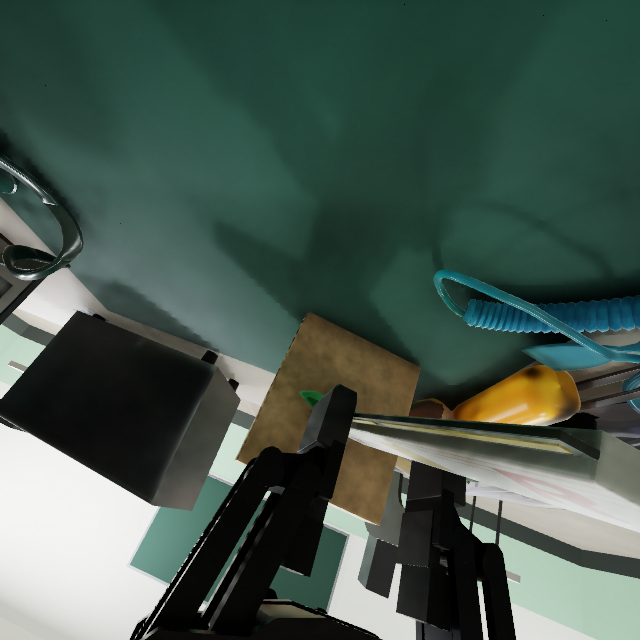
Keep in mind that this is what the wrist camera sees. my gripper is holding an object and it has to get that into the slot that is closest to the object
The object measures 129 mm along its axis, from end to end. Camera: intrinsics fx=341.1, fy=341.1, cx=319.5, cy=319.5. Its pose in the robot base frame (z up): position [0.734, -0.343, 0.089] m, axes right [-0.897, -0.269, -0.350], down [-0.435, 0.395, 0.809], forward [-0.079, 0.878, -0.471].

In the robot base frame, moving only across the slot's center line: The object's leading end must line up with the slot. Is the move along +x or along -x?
+x
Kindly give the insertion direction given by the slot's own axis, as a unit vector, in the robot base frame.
[0.00, 1.00, 0.00]
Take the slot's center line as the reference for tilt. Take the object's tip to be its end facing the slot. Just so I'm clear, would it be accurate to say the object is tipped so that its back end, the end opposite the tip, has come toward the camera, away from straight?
Yes
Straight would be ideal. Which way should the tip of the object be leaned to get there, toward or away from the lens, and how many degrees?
Toward the lens, 6°
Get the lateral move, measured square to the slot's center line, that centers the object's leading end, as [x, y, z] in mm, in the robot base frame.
[5.2, 0.0, -6.9]
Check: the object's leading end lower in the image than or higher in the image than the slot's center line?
Lower
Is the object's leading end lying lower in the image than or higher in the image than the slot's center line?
Lower
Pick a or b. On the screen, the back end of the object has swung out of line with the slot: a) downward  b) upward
a
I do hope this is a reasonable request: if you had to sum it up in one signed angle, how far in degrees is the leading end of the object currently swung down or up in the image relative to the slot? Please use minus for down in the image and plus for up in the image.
+8°
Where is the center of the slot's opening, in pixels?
(331, 407)
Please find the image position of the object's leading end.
(338, 425)
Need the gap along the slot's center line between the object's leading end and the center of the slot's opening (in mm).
2.5 mm
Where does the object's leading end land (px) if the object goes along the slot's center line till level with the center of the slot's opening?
(336, 425)
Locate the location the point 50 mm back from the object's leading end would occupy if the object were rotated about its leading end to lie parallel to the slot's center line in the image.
(385, 406)
